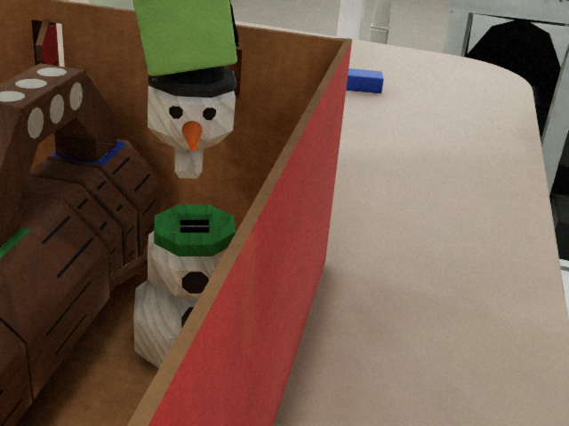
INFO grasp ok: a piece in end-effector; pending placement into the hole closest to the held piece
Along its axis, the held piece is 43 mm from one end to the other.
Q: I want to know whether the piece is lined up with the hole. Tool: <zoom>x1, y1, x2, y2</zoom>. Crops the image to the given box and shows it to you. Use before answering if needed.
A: <zoom>80, 30, 310, 260</zoom>
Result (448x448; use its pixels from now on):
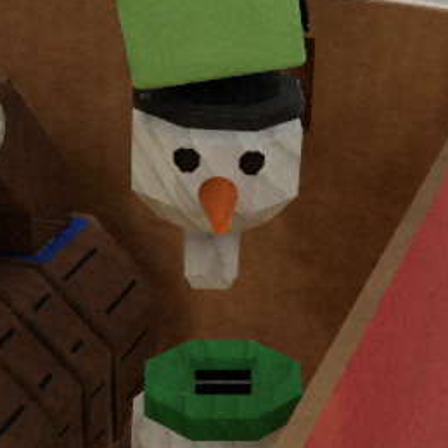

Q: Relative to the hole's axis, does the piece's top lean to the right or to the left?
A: right

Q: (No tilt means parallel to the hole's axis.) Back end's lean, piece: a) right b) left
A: a

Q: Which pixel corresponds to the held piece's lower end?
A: [209, 281]

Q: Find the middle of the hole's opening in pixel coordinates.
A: [223, 376]

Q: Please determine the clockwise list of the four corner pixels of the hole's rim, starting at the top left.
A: [191, 360], [254, 360], [257, 392], [191, 392]

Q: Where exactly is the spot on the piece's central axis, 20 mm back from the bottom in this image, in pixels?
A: [215, 160]

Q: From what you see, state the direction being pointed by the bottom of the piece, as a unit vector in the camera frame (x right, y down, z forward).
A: [-0.11, 0.87, 0.48]

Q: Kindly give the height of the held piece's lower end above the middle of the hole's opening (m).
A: 0.0168 m

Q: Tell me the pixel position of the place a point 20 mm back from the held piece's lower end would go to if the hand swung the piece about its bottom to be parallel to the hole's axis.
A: [211, 160]

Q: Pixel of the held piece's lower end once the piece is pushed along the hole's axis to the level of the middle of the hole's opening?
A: [207, 375]
